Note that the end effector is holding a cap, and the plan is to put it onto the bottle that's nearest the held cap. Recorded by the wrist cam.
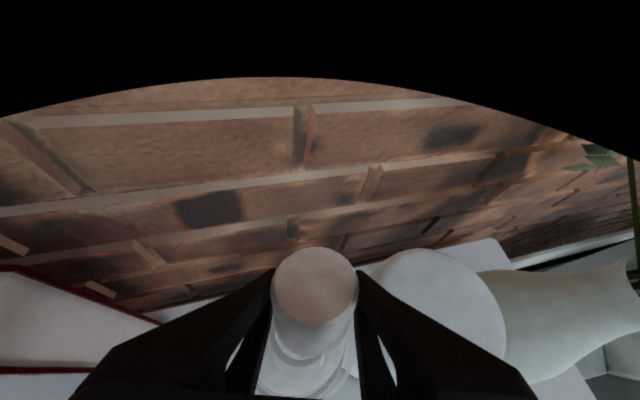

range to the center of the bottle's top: 14.4 cm
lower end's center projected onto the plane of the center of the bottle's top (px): (310, 315)
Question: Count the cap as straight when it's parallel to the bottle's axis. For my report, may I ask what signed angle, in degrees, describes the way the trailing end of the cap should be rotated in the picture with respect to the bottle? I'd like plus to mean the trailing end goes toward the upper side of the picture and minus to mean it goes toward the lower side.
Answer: -14°
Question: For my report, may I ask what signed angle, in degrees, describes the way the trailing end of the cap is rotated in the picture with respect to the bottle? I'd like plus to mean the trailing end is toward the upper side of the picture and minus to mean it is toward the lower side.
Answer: +14°
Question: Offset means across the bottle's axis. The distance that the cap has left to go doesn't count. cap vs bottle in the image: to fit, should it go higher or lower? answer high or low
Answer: low
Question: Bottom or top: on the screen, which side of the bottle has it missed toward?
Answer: top
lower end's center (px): (312, 312)
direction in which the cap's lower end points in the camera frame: [-0.06, 0.72, 0.69]
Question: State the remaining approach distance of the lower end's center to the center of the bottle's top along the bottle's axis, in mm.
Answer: Unclear from nearly end-on: probably 5 to 20 mm. A look from the side would settle it.
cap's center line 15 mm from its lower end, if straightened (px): (316, 306)
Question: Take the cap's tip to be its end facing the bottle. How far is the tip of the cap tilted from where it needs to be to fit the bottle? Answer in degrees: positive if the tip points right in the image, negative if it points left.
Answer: +4°
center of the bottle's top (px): (306, 320)
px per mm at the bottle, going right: 2.0
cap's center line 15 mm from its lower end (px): (313, 298)
